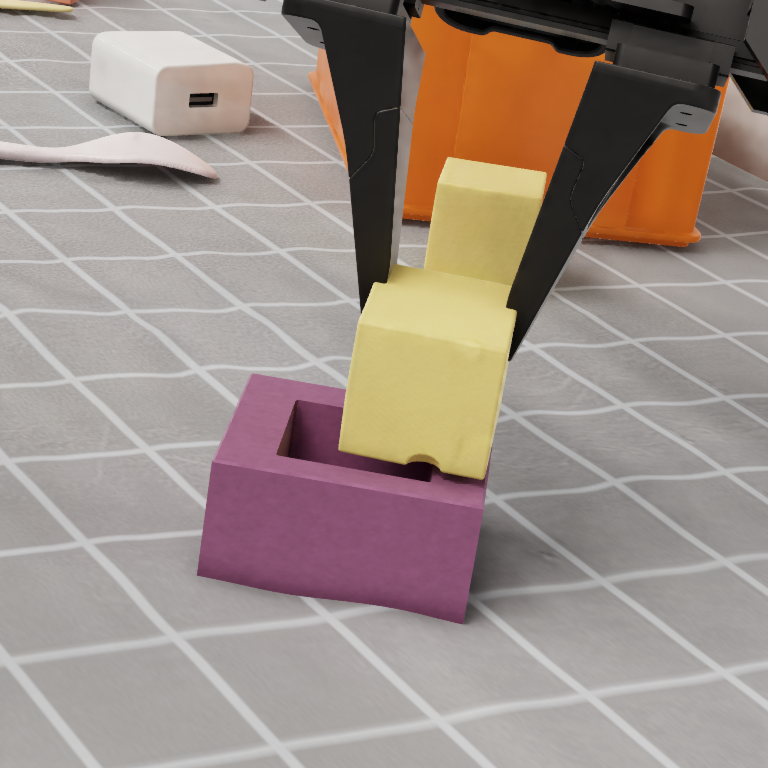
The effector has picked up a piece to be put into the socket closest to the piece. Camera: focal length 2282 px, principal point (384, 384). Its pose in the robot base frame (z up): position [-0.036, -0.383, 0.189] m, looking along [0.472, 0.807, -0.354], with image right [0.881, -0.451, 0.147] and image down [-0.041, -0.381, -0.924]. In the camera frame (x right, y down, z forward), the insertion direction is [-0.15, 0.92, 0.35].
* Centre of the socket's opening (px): (361, 439)
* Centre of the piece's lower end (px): (421, 433)
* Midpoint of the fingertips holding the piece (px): (428, 342)
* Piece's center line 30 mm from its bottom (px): (439, 320)
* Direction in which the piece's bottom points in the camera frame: [-0.13, 0.89, 0.45]
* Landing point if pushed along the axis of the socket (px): (418, 448)
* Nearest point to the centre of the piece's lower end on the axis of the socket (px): (363, 424)
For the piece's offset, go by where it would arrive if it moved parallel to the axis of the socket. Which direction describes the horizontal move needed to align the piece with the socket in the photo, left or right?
Left
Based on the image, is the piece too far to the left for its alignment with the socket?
No
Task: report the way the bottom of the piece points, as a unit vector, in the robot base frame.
[0.06, 0.08, -0.99]
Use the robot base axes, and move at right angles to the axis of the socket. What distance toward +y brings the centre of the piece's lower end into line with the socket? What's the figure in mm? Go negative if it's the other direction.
7.0
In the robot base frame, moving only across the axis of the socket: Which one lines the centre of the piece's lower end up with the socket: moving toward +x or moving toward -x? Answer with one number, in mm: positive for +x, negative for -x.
-12.0
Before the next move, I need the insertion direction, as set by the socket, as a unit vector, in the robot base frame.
[0.00, 0.00, -1.00]
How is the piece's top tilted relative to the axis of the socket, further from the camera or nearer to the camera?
Nearer
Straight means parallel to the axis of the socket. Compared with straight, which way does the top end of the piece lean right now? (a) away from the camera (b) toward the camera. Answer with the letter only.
b
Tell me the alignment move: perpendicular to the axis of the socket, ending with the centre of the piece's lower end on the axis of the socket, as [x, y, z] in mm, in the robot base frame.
[-12.0, 7.0, 0.0]
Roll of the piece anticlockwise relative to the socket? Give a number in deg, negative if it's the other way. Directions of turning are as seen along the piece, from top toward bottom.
-3
